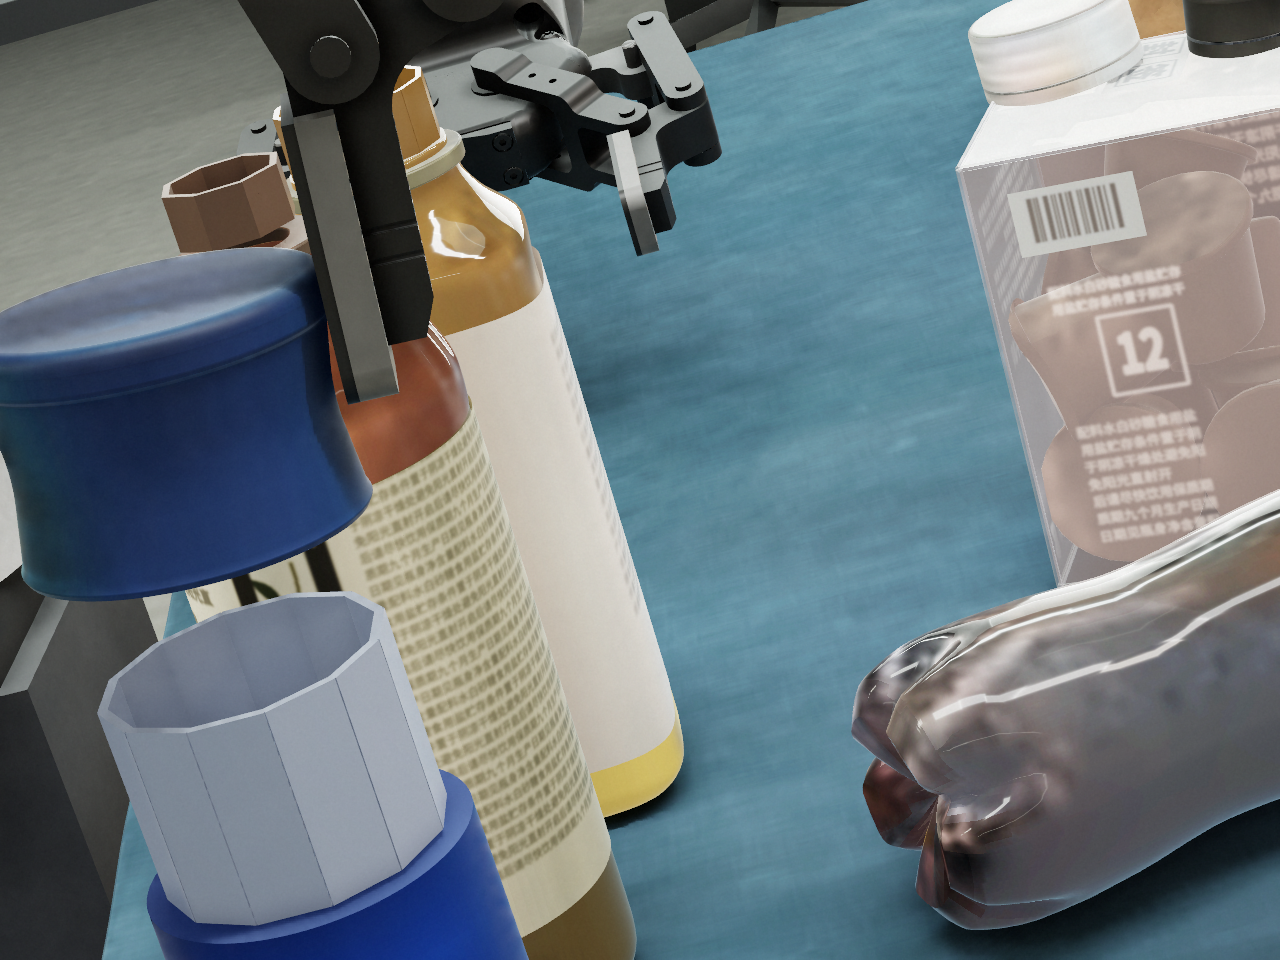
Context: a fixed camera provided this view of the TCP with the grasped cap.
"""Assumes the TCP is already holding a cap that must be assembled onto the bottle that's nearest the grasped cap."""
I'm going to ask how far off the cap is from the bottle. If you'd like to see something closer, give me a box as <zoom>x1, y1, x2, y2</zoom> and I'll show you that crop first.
<zoom>0, 90, 700, 790</zoom>
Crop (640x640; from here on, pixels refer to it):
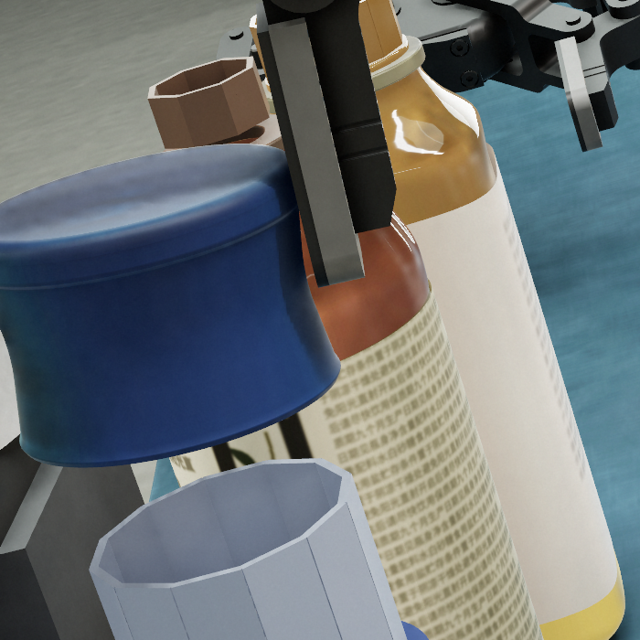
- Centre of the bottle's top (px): [221, 521]
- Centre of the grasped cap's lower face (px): [182, 406]
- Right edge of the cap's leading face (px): [340, 364]
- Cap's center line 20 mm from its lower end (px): [148, 274]
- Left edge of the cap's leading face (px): [21, 448]
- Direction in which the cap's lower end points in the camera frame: [0.20, 0.94, 0.29]
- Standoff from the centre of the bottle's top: 17.3 mm
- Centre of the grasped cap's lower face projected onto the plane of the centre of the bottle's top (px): [220, 512]
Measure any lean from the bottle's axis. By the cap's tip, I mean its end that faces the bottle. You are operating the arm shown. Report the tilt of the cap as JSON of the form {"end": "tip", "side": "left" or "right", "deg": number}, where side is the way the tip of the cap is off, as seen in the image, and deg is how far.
{"end": "tip", "side": "left", "deg": 5}
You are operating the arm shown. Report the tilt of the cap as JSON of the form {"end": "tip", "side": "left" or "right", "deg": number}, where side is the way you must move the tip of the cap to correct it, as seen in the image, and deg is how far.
{"end": "tip", "side": "right", "deg": 5}
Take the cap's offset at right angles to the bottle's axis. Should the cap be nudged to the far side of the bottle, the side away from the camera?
No
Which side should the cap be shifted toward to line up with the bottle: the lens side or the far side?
the lens side
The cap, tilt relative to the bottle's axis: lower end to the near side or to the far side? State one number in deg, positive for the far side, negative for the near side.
-3
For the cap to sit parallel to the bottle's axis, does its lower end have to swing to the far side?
Yes
